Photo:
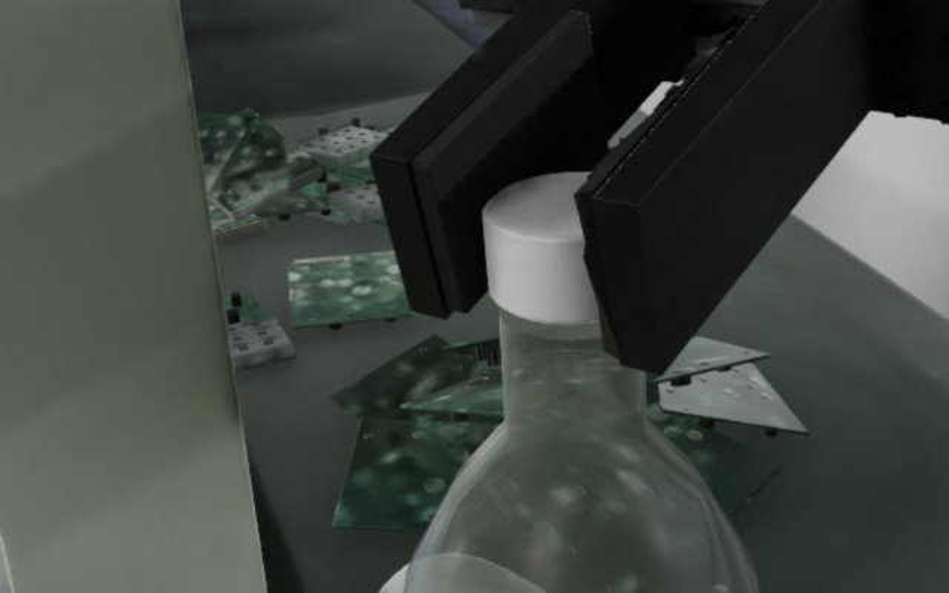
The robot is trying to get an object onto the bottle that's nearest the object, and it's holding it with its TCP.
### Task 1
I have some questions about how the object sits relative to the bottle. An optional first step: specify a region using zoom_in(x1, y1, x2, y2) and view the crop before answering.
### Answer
zoom_in(440, 130, 690, 380)
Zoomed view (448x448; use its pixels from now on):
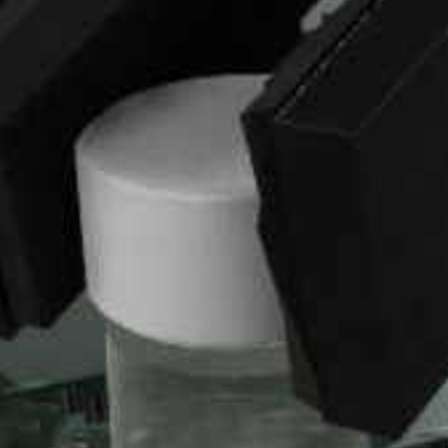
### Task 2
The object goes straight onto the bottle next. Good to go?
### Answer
Yes. It's lined up and straight, so slide it straight on.
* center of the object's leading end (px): (237, 283)
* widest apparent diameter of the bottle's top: 265 px
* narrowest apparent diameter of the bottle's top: 112 px
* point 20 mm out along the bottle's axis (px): (230, 93)
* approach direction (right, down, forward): [0.05, 0.91, 0.42]
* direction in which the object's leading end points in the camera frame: [0.08, 0.89, 0.44]
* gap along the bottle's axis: 3.1 mm
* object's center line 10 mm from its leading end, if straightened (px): (234, 172)
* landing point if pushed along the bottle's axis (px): (238, 318)
